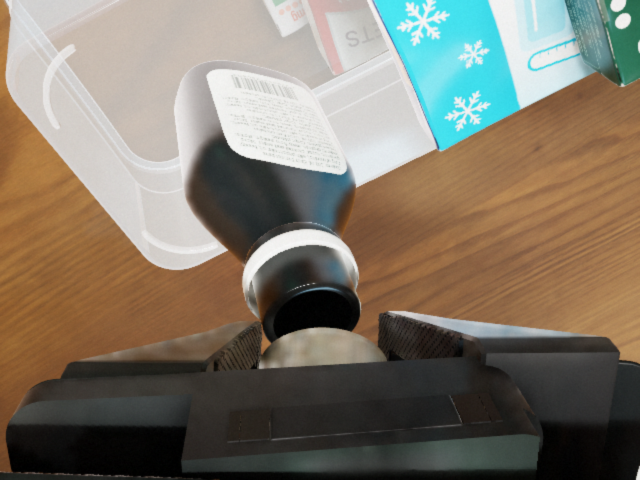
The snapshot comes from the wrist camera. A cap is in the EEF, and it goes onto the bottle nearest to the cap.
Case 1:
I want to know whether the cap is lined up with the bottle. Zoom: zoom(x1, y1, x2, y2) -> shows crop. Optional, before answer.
zoom(230, 220, 460, 450)
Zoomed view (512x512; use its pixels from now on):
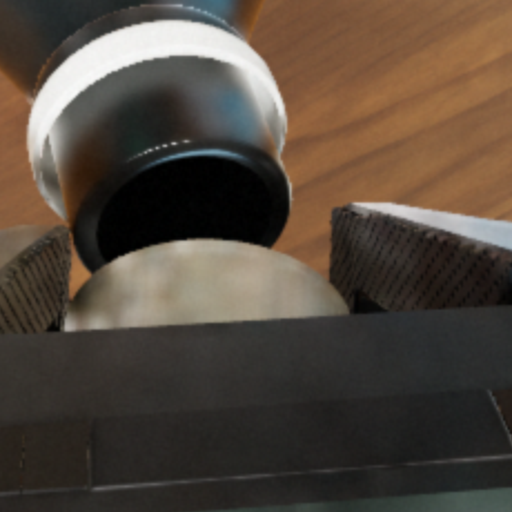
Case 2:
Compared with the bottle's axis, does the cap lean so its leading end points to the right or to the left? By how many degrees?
15° right
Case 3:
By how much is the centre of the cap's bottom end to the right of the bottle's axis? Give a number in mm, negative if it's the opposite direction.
-1.0
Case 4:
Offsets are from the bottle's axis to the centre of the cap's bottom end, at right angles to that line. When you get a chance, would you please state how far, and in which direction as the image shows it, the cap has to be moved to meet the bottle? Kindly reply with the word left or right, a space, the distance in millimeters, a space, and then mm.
right 1.0 mm
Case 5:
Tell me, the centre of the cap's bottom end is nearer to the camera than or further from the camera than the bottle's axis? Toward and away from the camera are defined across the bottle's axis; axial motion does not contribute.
further
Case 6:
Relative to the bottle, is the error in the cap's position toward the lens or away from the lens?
Away from the lens
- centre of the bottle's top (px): (184, 223)
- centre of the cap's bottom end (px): (208, 333)
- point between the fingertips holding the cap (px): (202, 258)
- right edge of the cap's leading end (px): (351, 318)
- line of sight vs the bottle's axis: 47°
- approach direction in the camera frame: [-0.22, -0.61, 0.76]
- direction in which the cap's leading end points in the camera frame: [0.02, -0.67, 0.74]
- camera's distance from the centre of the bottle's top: 17.8 cm
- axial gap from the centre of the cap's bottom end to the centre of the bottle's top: 11.9 mm
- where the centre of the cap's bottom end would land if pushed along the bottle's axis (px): (184, 253)
